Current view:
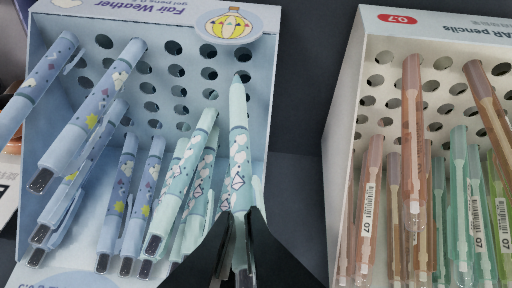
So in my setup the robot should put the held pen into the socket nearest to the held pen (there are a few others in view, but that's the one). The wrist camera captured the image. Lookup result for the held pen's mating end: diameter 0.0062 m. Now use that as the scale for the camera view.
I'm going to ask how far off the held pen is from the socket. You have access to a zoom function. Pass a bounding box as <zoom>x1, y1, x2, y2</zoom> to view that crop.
<zoom>180, 20, 280, 120</zoom>
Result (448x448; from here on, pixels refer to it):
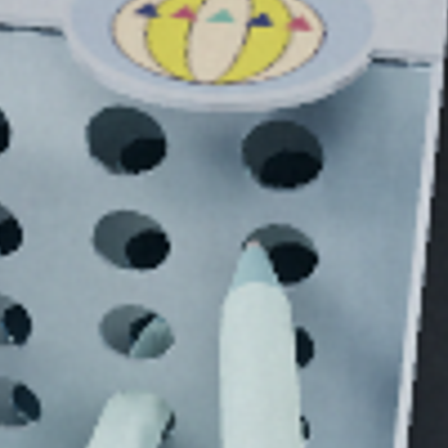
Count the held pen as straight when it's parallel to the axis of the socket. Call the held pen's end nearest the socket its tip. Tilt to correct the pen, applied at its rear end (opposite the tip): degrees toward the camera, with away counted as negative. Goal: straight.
2°
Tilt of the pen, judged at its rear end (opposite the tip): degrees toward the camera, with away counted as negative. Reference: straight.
-2°
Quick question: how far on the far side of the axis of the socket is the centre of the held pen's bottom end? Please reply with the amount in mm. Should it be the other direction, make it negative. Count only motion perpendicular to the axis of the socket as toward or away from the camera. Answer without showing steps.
-3
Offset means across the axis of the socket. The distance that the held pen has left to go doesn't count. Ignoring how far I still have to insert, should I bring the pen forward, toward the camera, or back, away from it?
I should bring it back.
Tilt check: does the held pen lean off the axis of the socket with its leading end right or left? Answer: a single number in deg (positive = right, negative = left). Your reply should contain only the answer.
-8
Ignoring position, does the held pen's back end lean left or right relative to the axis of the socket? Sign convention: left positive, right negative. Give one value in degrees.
-8
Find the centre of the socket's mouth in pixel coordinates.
[279, 257]
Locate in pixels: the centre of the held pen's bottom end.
[253, 246]
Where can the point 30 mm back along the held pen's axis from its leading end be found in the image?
[260, 389]
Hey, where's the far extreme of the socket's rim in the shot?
[274, 288]
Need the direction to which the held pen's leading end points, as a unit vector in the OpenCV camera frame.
[-0.07, -0.76, 0.65]
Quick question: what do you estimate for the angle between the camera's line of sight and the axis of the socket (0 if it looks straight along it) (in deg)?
36 deg
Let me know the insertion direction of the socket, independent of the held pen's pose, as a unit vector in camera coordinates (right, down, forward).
[0.07, -0.72, 0.69]
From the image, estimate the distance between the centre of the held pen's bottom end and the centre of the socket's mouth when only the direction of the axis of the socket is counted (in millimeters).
3 mm
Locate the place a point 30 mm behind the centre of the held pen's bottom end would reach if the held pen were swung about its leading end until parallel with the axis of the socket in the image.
[229, 379]
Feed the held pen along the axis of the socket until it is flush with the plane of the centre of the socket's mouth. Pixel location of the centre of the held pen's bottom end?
[255, 235]
